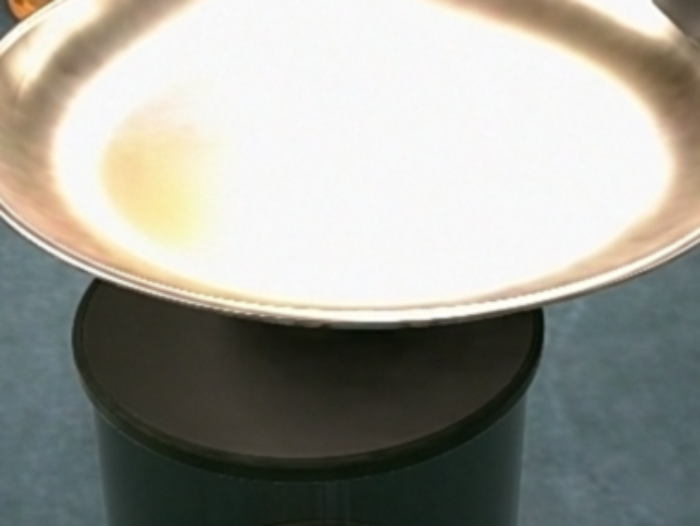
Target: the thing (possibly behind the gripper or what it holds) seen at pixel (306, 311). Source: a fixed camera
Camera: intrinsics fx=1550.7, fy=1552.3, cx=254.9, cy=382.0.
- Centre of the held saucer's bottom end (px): (360, 153)
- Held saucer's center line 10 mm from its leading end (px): (361, 102)
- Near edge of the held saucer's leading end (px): (369, 329)
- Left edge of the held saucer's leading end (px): (60, 158)
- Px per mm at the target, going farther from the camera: 3.2
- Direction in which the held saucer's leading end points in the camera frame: [0.04, 0.79, 0.61]
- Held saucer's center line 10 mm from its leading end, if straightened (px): (360, 102)
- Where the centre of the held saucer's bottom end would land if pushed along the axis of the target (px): (361, 258)
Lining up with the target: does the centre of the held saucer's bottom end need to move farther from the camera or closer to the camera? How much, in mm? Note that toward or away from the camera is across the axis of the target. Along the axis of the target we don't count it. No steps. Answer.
17 mm closer
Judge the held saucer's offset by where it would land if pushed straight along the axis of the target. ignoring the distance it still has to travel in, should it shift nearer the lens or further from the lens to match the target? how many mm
nearer the lens, 17 mm
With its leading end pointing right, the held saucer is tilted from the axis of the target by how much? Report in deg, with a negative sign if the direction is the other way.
-0.7
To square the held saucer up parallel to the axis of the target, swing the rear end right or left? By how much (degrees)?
0.7° left
